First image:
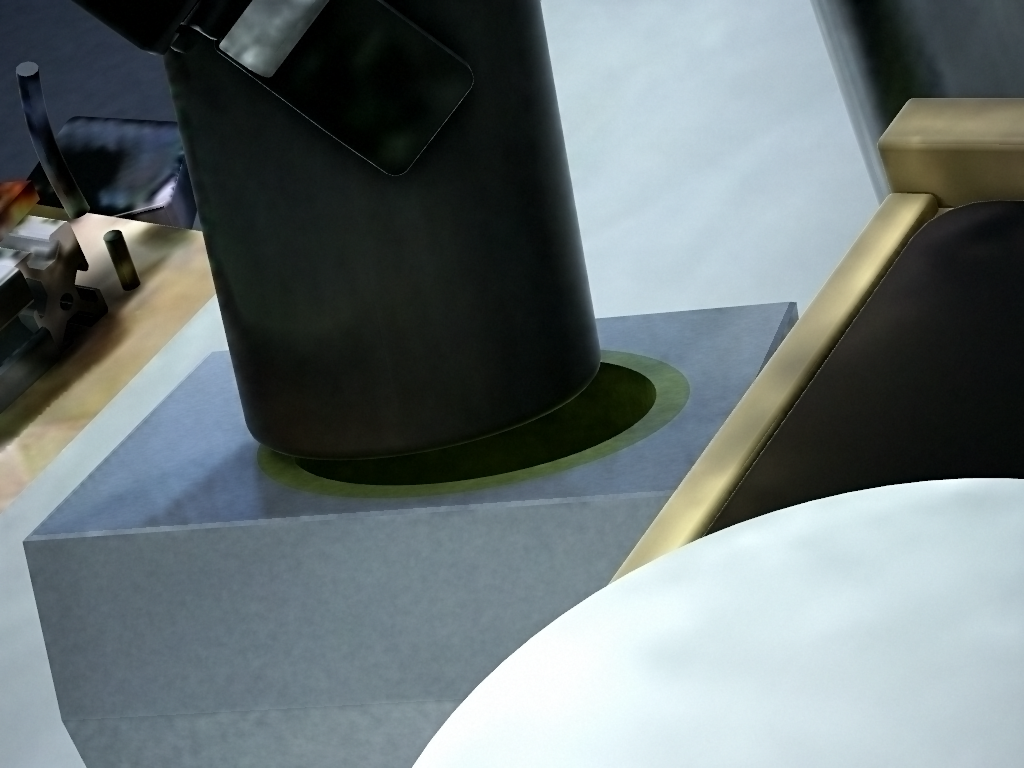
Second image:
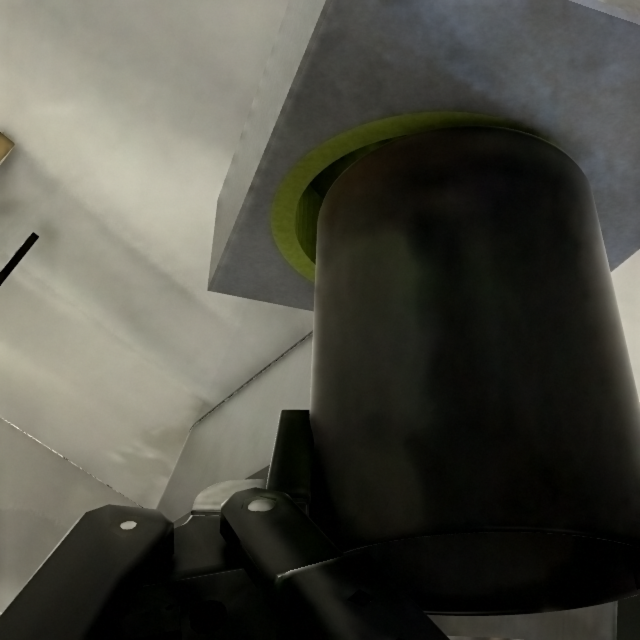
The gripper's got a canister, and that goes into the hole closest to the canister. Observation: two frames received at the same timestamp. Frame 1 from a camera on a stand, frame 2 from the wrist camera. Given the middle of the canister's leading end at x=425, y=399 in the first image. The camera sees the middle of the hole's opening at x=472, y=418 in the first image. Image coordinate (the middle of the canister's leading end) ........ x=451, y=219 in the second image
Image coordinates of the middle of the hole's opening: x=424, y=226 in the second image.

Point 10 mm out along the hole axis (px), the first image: x=463, y=365
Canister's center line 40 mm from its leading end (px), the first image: x=382, y=183
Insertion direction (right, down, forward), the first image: [0.16, 0.94, 0.30]
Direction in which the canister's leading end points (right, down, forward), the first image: [0.18, 0.94, 0.30]
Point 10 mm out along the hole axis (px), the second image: x=426, y=259
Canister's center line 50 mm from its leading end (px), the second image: x=468, y=412
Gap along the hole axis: 3.4 mm
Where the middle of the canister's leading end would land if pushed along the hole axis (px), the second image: x=450, y=207
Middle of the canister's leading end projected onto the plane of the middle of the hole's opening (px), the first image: x=429, y=417

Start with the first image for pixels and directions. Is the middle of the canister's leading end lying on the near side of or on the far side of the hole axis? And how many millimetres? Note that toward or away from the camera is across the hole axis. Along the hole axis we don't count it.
Far side, 4.9 mm

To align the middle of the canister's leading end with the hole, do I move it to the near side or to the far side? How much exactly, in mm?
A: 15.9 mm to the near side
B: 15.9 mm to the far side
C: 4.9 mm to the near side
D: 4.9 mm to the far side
C

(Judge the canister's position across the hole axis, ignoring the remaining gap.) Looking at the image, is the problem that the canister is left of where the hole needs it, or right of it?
It's left of it.

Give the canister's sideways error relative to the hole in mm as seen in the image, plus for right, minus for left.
-7.6 mm

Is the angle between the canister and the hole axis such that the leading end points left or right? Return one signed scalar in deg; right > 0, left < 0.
1

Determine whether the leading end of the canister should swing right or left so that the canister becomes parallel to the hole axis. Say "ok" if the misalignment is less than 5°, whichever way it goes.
ok
